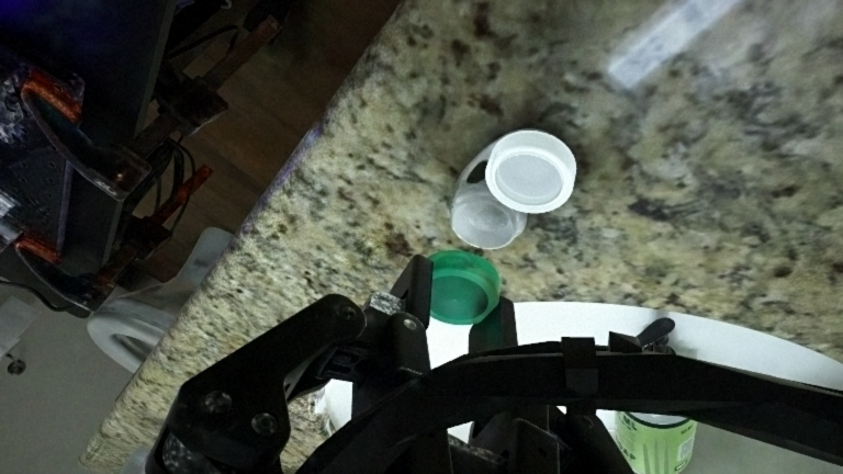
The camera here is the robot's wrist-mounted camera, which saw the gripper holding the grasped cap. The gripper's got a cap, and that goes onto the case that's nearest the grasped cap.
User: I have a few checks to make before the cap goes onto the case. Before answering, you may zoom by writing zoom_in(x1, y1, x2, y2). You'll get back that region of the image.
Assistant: zoom_in(410, 170, 570, 330)
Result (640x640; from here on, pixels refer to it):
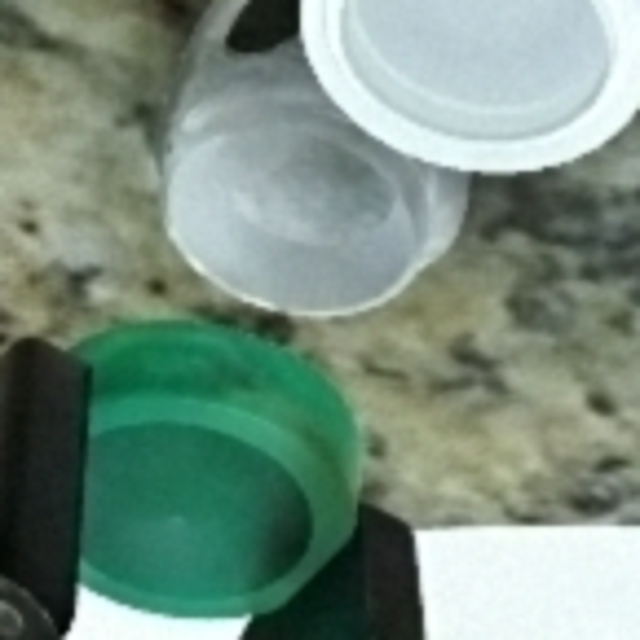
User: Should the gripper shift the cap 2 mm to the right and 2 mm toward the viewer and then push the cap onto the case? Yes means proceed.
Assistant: No. Tilt the cap's back end 7° to the left and 5° away from the viewer, pivoting on its leading end. Then make that move, and guide it straight on.
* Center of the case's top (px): (289, 222)
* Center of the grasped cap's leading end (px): (192, 440)
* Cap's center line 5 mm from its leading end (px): (185, 480)
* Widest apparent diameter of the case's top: 273 px
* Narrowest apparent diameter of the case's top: 187 px
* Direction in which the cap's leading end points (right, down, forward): [0.17, -0.67, 0.72]
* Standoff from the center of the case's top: 28 mm
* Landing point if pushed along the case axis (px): (264, 231)
